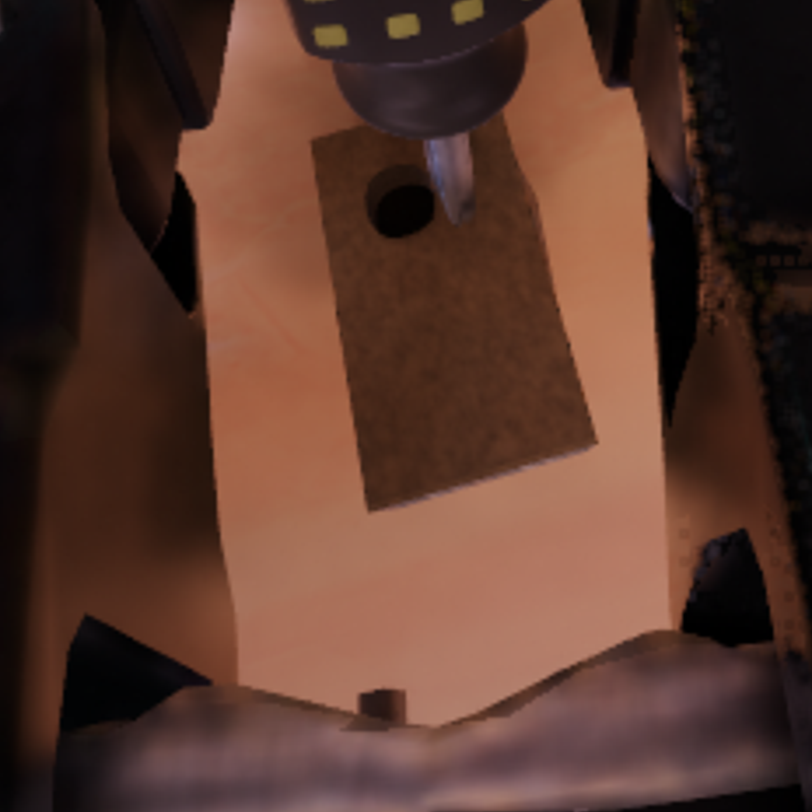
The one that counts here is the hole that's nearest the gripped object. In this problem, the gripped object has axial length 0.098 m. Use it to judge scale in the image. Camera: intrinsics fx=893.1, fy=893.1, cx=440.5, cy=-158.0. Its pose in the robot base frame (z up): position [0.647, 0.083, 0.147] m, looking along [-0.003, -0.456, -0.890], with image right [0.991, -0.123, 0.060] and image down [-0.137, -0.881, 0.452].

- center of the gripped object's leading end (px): [461, 218]
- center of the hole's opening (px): [400, 200]
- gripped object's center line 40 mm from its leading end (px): [432, 56]
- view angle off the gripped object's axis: 28°
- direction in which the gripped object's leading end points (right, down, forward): [0.10, 0.76, 0.64]
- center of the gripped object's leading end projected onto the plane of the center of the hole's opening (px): [465, 234]
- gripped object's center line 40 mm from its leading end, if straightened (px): [438, 133]
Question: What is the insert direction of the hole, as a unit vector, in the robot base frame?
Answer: [0.00, -0.89, -0.45]
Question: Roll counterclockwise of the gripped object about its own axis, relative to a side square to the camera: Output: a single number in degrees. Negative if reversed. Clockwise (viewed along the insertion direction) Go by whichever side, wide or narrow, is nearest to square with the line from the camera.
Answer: +15
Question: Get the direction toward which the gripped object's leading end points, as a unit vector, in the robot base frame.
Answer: [-0.01, -0.98, -0.22]
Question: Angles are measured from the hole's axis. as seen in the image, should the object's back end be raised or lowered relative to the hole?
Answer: it should be lowered.
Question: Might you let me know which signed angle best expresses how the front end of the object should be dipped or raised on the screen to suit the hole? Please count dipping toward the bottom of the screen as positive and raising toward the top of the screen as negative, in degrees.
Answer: -14°
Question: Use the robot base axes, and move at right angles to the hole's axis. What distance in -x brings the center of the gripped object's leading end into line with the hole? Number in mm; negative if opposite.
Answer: +10
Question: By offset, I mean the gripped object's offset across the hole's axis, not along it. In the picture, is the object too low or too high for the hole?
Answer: It's too low in the picture.
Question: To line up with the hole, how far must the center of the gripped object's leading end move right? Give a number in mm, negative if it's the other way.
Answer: -11
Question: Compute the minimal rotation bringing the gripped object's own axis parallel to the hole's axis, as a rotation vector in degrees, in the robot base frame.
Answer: [14, 0, 0]
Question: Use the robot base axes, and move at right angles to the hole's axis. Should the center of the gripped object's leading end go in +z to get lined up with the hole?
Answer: no
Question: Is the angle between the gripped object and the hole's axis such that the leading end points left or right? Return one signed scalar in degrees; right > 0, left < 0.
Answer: +1
